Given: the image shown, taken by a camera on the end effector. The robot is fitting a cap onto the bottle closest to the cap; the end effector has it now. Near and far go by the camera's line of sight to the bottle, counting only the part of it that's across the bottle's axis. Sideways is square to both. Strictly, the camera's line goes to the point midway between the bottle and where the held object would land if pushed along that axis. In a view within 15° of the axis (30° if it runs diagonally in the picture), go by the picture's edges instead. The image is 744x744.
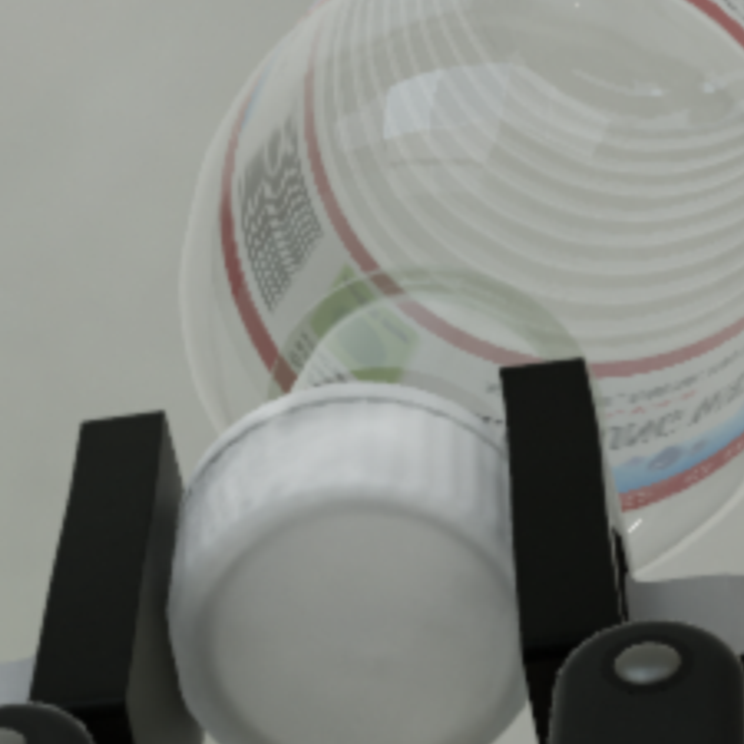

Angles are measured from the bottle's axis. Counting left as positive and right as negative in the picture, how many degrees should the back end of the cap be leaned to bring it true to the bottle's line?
13°

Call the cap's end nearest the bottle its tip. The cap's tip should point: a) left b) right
b

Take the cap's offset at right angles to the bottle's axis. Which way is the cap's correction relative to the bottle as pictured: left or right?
Right

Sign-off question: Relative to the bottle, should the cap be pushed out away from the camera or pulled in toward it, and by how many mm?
In toward the camera, 1.3 mm
